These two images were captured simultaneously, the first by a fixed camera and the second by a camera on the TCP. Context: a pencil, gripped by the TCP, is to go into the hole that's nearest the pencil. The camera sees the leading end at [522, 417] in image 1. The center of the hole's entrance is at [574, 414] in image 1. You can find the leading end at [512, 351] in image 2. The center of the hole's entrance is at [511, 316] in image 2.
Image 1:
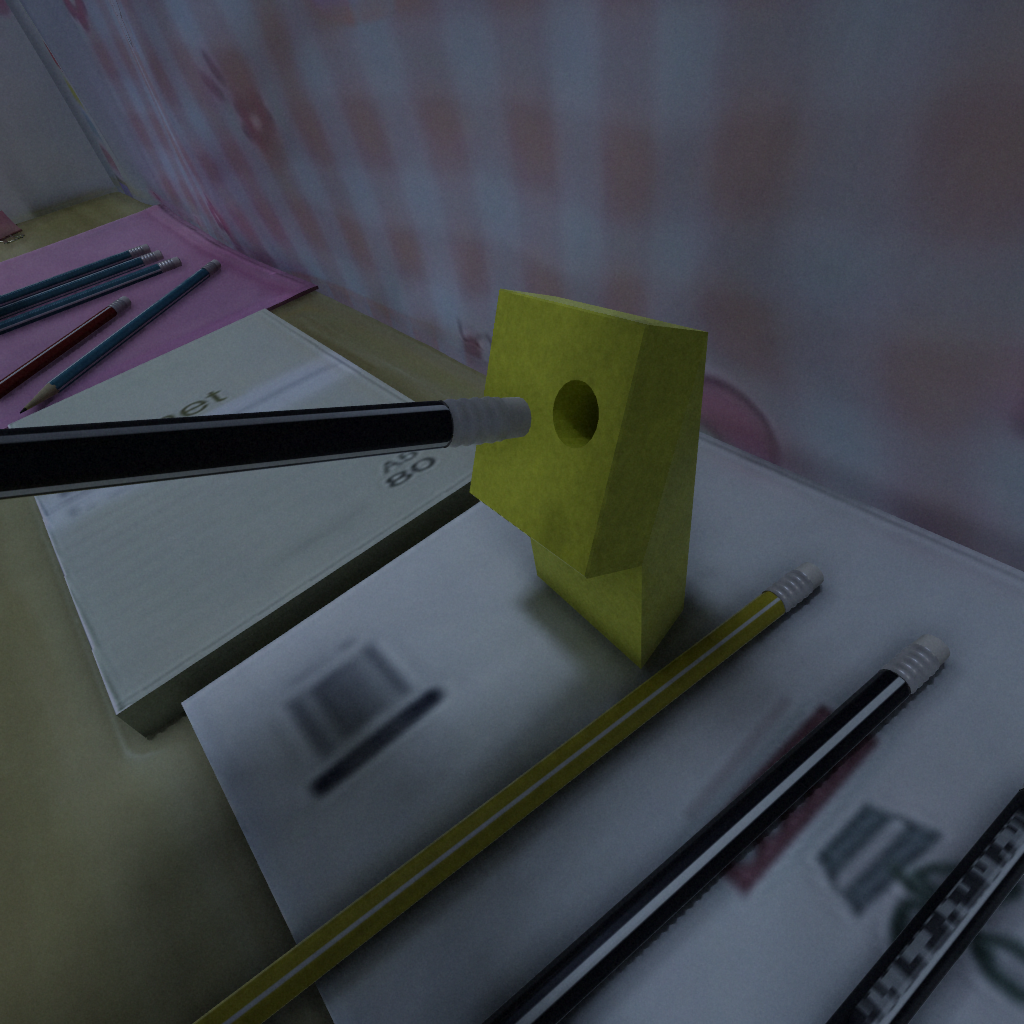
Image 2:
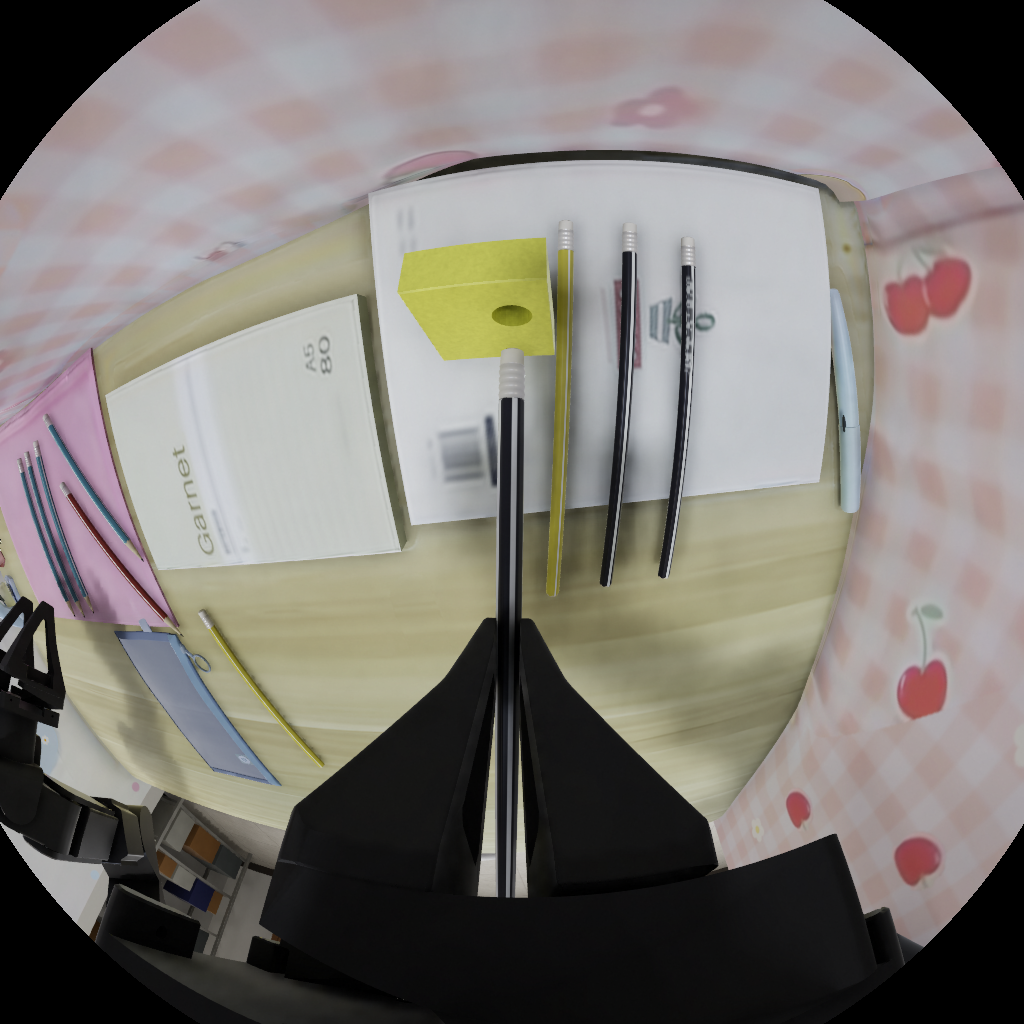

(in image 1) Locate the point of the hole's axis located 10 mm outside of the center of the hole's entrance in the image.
[530, 414]

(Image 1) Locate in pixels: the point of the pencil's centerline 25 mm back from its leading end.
[381, 429]

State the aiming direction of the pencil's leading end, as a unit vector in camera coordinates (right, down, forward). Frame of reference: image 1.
[0.81, -0.16, 0.56]

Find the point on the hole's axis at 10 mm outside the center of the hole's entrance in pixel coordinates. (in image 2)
[511, 344]

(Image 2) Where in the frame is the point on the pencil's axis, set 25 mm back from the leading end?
[511, 435]

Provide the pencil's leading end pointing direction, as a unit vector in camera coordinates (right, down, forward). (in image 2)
[0.01, -1.00, 0.03]

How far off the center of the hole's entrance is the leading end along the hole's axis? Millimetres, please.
11.9 mm

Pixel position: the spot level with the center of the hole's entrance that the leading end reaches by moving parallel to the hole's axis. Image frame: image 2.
[513, 316]

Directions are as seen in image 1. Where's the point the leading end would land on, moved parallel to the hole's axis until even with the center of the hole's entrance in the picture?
[575, 416]

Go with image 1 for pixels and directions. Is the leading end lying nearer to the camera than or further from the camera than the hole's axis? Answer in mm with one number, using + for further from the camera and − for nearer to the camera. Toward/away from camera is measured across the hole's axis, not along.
-0.2

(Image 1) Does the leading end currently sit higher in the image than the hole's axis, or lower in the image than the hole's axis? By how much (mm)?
Lower, 0.3 mm

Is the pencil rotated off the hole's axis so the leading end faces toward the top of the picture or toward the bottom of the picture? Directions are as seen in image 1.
Up

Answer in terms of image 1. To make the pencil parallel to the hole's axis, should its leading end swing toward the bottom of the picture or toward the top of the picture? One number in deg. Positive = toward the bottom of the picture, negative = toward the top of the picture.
3.6

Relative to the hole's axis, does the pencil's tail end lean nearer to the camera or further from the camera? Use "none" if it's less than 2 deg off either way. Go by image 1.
none

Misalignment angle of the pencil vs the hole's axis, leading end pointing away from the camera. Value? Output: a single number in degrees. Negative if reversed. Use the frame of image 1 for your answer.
-1.2

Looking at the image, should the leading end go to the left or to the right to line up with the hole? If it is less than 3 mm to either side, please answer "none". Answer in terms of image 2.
none
